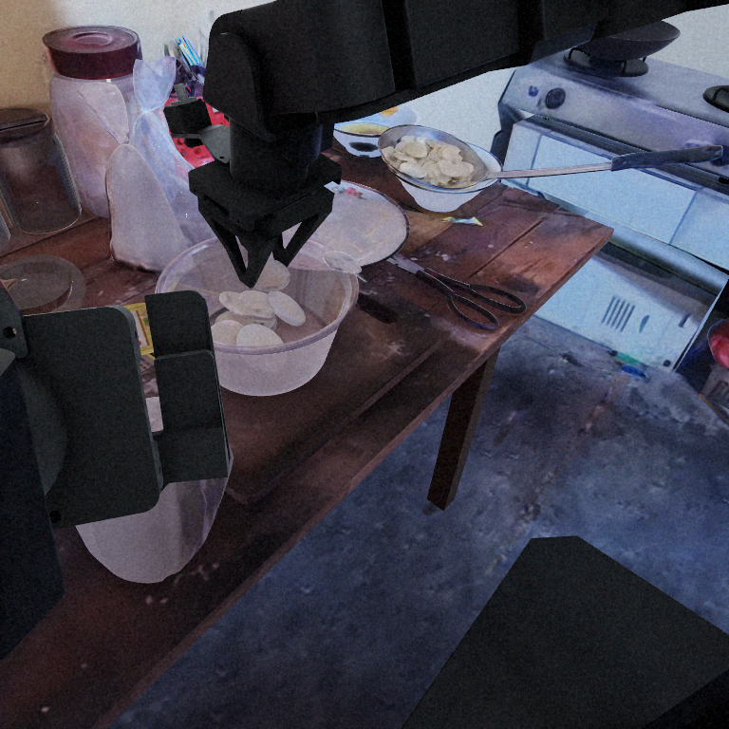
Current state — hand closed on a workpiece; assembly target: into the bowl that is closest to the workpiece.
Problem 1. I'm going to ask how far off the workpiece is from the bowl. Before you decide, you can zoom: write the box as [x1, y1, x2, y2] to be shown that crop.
[90, 110, 500, 520]
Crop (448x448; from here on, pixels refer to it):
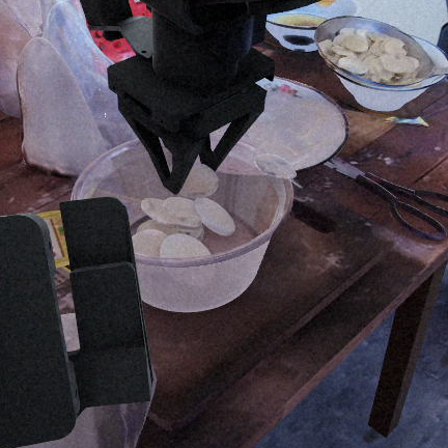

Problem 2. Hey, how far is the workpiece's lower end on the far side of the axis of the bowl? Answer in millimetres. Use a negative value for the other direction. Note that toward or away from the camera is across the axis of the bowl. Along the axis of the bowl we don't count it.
-8.1

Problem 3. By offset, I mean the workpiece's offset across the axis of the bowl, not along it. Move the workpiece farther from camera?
Yes

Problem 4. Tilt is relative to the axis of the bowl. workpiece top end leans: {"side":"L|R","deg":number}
{"side":"R","deg":8}

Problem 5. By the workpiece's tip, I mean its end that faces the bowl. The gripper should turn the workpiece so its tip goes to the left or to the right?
So the tip goes to the right.

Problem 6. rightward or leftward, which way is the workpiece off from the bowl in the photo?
rightward

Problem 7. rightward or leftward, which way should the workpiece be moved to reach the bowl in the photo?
leftward

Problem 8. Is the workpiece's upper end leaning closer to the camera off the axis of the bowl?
Yes

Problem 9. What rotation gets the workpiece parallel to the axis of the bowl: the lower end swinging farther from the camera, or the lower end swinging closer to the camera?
Closer
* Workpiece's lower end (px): (192, 181)
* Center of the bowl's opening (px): (184, 188)
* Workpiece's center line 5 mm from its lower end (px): (192, 177)
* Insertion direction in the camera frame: [-0.06, 0.72, 0.70]
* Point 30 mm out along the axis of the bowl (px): (181, 157)
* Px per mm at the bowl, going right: 1.2
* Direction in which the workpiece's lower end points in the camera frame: [-0.23, 0.62, 0.75]
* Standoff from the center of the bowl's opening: 12.4 mm
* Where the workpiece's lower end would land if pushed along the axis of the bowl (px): (193, 194)
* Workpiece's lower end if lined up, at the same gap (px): (183, 176)
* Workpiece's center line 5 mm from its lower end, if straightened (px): (191, 176)
